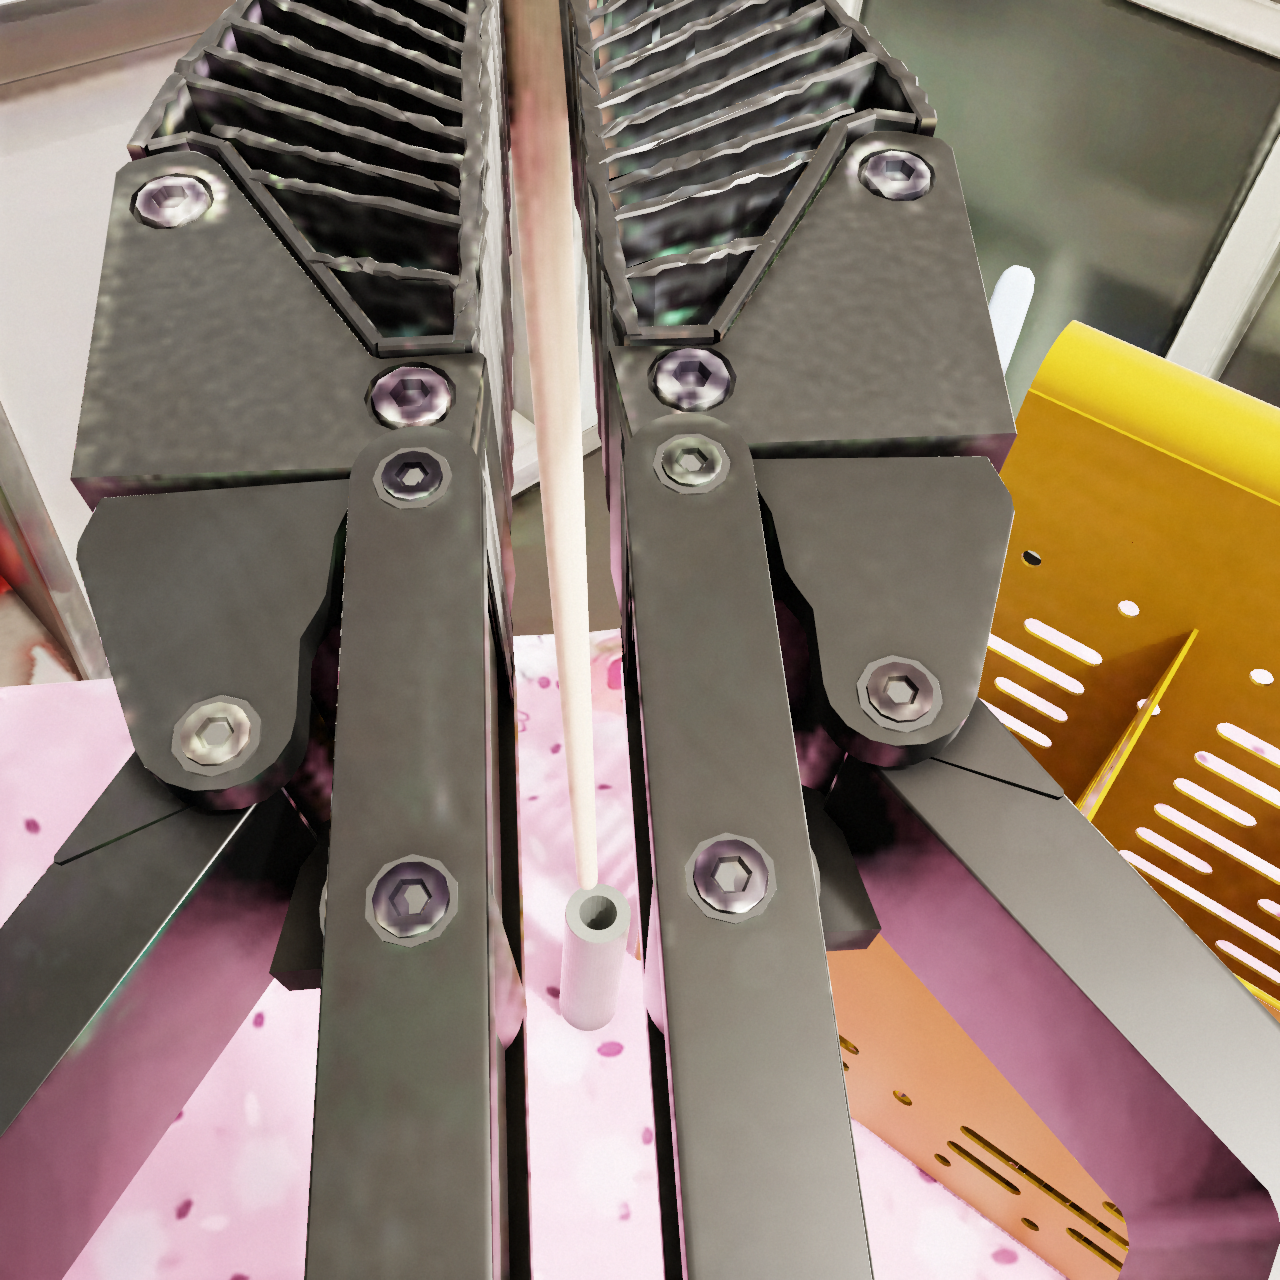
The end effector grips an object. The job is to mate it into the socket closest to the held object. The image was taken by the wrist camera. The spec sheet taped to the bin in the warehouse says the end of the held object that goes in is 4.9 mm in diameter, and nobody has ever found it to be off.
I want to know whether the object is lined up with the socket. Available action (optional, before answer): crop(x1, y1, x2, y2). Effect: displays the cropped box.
crop(520, 840, 650, 970)
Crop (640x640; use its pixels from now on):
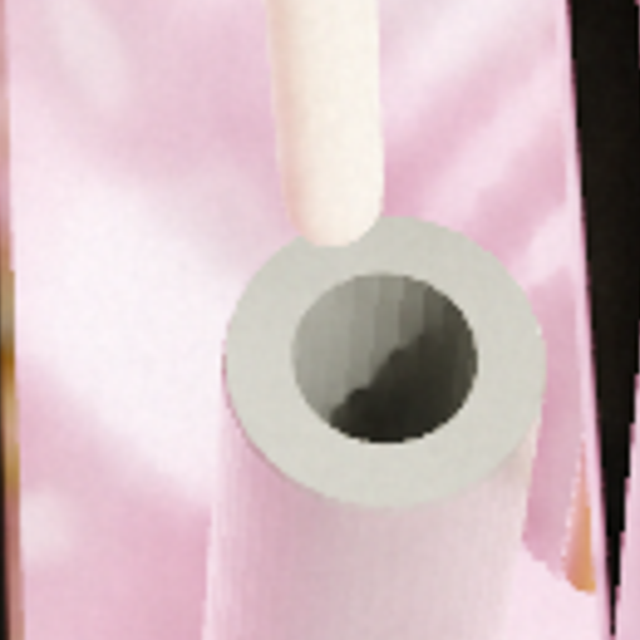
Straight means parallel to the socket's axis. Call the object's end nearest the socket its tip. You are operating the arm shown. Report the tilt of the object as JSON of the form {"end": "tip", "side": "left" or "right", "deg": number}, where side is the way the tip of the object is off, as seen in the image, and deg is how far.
{"end": "tip", "side": "right", "deg": 4}
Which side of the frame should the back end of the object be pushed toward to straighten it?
Right
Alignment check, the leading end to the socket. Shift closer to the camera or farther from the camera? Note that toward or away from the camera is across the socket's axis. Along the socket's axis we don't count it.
closer
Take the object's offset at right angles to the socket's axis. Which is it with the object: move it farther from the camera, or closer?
Move it closer to the camera, 2 mm.
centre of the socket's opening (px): [384, 357]
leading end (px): [333, 211]
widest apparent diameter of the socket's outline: 188 px
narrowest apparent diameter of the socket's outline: 170 px
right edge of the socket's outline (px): [478, 366]
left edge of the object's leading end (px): [284, 209]
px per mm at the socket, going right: 21.5
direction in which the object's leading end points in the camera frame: [0.00, 0.65, 0.76]
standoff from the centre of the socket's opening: 10 mm
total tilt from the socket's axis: 4°
